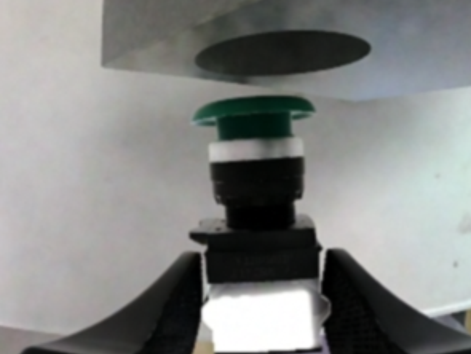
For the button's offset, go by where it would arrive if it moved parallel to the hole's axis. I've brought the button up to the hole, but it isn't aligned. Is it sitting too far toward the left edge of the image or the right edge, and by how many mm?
The left edge, 8.8 mm
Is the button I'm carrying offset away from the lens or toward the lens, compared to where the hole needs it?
It's offset away from the lens.
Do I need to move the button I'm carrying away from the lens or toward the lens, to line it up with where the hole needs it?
I need to move it toward the lens.
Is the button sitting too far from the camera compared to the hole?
Yes
